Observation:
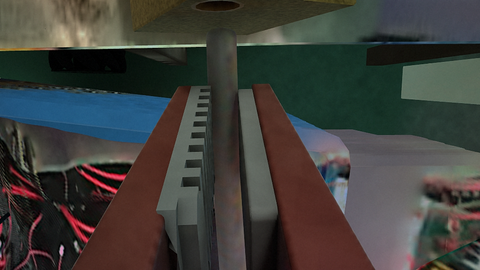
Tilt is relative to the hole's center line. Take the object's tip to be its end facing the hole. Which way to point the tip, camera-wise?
Away from the camera.

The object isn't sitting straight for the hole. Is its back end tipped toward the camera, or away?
Away

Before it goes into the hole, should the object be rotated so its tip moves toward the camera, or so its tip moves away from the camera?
It should be rotated so its tip moves away from the camera.

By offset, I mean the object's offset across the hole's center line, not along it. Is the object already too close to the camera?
No

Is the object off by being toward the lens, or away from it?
Away from the lens, 4 mm.

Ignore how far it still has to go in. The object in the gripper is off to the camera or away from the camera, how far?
Away from the camera, 4 mm.
